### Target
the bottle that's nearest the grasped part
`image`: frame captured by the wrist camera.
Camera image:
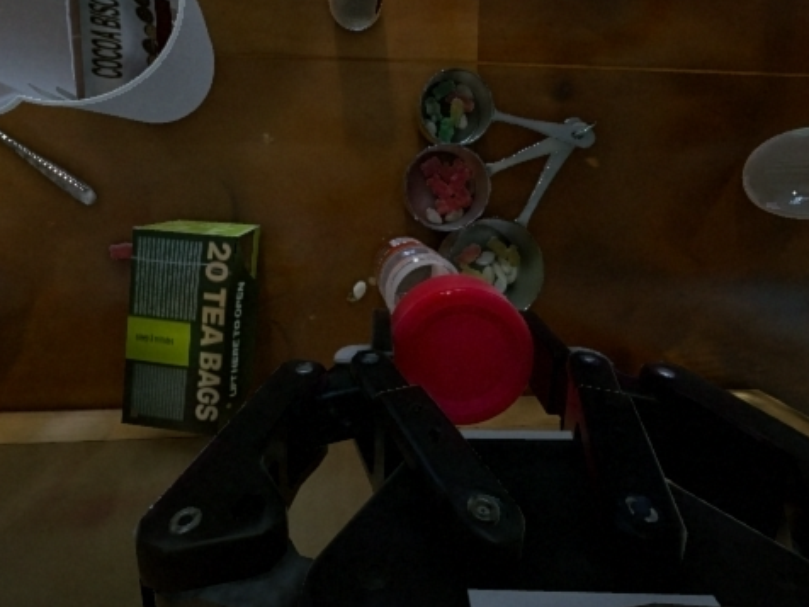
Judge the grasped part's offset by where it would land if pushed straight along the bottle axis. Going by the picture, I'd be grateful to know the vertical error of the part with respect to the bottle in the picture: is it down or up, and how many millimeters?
Up, 6 mm
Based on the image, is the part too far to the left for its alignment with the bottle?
Yes
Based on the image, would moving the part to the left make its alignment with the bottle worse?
Yes
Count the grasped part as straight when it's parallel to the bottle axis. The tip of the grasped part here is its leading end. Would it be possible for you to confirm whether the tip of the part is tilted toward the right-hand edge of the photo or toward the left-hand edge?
It is tilted toward the right-hand edge.
